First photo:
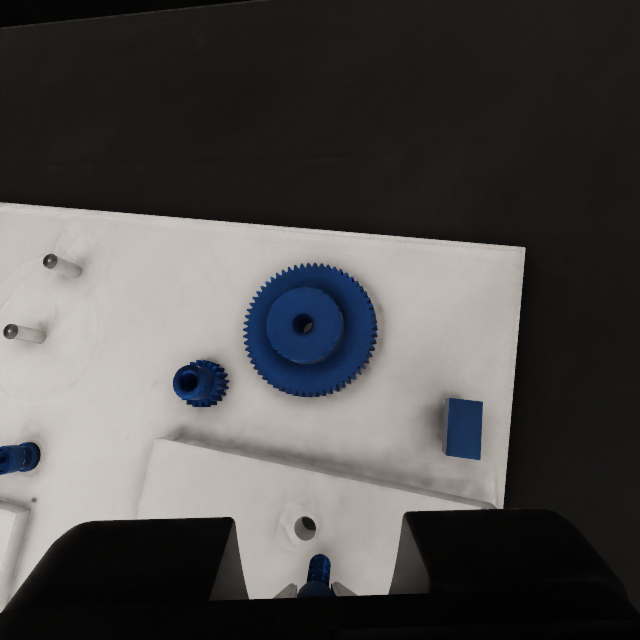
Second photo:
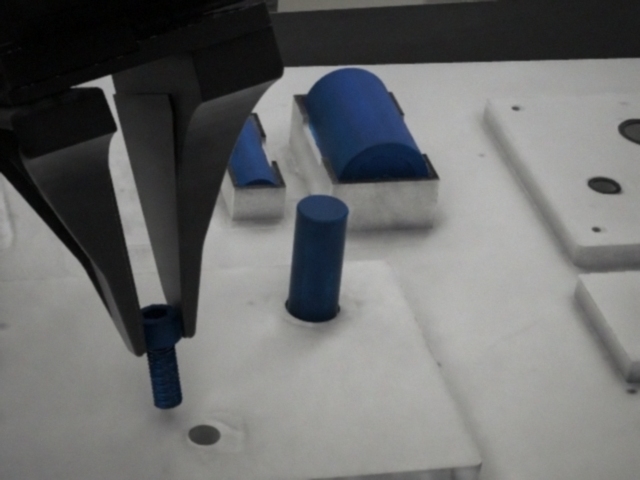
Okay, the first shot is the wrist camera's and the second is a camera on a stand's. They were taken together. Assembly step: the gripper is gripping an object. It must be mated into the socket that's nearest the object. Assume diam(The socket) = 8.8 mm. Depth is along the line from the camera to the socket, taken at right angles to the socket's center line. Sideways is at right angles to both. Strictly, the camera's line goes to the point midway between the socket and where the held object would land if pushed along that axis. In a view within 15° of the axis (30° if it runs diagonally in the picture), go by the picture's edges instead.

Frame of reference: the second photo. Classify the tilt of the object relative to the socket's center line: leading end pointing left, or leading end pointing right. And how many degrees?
Right, 9.8 degrees
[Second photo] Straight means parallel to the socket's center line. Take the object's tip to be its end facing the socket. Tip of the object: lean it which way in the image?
Left
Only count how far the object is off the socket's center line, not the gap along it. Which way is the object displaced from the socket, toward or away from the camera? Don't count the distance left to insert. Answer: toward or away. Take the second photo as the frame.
away
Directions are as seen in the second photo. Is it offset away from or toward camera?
Away
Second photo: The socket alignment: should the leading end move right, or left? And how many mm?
Right, 10.5 mm
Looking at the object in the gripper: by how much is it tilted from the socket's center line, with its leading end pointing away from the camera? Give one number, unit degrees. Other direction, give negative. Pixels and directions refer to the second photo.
-8.8
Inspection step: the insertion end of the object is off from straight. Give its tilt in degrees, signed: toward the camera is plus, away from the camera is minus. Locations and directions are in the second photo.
8.8°
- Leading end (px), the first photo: (320, 563)
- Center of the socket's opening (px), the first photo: (305, 528)
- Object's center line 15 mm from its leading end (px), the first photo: (317, 588)
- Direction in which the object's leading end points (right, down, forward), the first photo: [0.07, 0.00, 1.00]
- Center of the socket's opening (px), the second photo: (204, 434)
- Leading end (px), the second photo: (168, 402)
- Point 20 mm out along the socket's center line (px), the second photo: (208, 377)
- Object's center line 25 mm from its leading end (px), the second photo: (157, 324)
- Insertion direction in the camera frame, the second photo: [-0.08, 0.84, 0.53]
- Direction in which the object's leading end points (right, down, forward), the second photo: [0.09, 0.91, 0.40]
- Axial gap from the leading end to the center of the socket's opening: 4.6 mm
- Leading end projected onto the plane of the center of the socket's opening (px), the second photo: (168, 415)
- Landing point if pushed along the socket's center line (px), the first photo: (322, 559)
